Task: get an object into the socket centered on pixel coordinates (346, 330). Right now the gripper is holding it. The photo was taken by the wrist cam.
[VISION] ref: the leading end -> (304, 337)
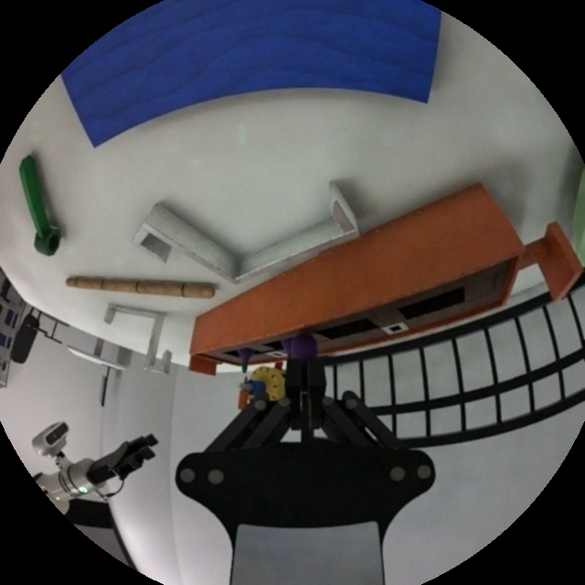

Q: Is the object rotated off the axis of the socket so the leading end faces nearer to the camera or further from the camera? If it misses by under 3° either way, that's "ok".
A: Further

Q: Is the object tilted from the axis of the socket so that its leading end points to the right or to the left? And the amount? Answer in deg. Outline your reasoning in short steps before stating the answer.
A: Leading end at (304, 337)
30 mm back along its center line: (304, 385)
If it were straight, that would be at (303, 387)
The difference has a component of 2.1 px to the right
At about 1.82 px/mm, that's 2.1 / 1.82 = 1.2 mm
Its back end leans asin(1.2 / 30) = 2° that way, so its leading end points to the left
Answer: Left, 2°

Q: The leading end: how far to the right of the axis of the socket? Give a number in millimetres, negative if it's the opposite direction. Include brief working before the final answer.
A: Leading end at (304, 337), socket at (346, 330)
Gap along the axis ≈ 3.5 mm
Pushed straight in, it lands at (304, 332)
Its miss has a component of 42.0 px to the left
Scale that way ≈ 1.66 px/mm
Offset = 42.0 / 1.66 = 25.3 mm
Answer: -25.3
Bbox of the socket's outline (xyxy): [310, 317, 380, 340]
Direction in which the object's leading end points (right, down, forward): [0.02, -0.76, 0.65]
